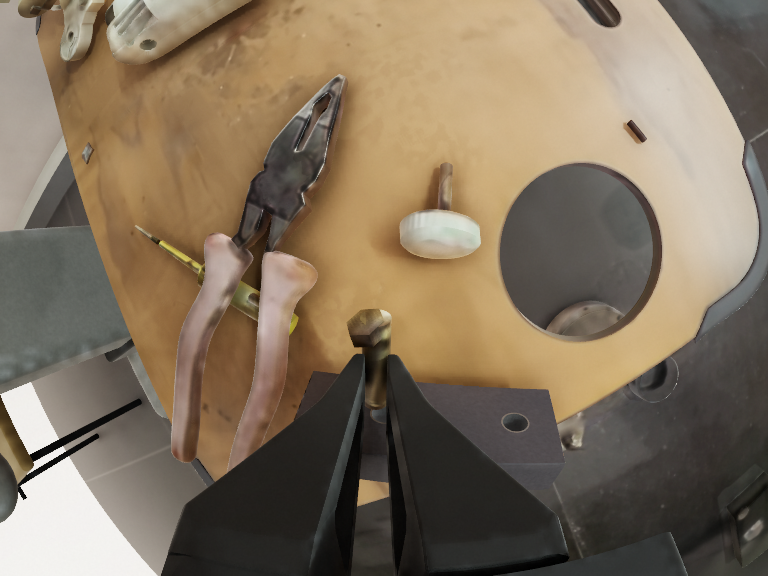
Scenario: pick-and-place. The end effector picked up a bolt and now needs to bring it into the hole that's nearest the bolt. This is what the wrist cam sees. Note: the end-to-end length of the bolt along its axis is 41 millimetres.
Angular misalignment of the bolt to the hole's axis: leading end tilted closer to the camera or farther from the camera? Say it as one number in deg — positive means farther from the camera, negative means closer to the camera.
4
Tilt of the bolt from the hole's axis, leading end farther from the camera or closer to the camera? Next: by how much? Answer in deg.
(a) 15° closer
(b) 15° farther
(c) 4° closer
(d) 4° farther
d
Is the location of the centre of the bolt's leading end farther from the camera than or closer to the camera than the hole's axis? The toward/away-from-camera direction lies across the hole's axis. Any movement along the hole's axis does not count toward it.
closer
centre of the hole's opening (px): [385, 413]
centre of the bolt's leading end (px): [375, 403]
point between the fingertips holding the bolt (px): [376, 369]
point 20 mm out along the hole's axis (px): [385, 376]
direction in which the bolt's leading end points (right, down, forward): [0.00, 0.81, 0.59]
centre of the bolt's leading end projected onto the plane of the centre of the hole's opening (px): [375, 418]
